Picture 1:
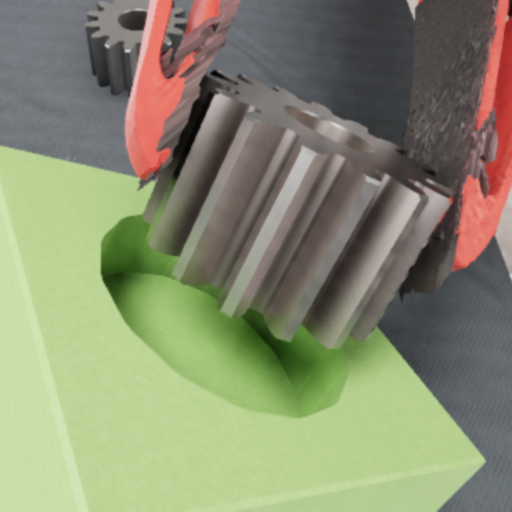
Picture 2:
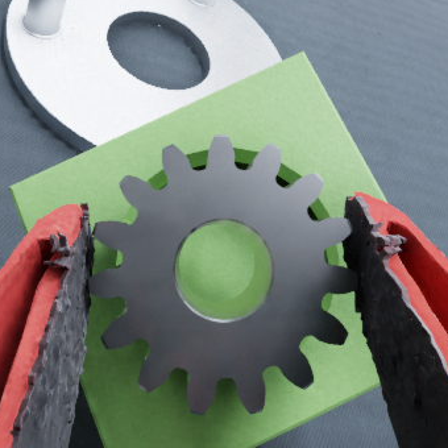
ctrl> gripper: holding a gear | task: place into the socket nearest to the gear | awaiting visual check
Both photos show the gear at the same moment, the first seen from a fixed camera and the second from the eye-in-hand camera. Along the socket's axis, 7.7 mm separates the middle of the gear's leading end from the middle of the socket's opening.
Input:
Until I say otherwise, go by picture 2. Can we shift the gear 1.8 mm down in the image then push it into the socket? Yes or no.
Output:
No. That move goes the wrong way. Swing the gear's rear end 5 degrees left and 4 degrees up in the image, pivoting on its leading end. Shift the gear 1.8 mm up in the image. Then push it straight in.
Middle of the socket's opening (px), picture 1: (229, 299)
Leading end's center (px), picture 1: (259, 263)
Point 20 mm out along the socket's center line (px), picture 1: (290, 207)
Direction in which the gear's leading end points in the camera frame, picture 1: [-0.40, 0.86, 0.31]
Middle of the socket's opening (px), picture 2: (226, 255)
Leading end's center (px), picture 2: (216, 262)
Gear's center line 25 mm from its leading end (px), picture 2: (223, 269)
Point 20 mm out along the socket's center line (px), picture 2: (222, 250)
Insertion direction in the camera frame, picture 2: [0.07, 0.25, 0.97]
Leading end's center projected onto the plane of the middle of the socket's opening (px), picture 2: (218, 263)
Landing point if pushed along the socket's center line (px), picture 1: (236, 296)
